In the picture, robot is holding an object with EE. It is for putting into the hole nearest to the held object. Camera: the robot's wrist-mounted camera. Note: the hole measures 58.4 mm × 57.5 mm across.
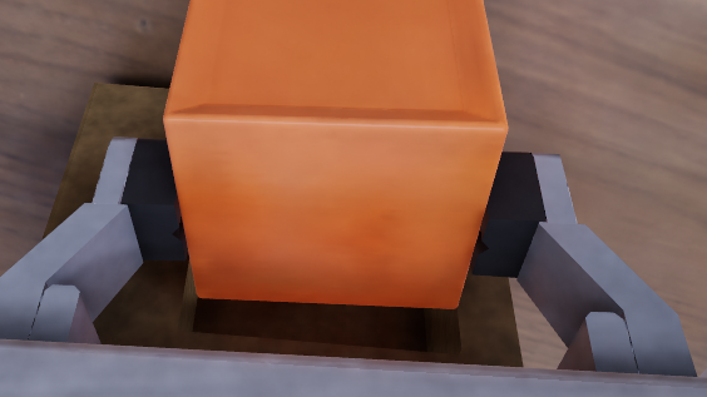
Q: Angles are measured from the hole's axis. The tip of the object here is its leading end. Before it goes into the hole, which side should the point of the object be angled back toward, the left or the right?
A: It should be angled back toward the left.
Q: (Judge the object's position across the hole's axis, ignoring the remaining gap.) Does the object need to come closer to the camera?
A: Yes.
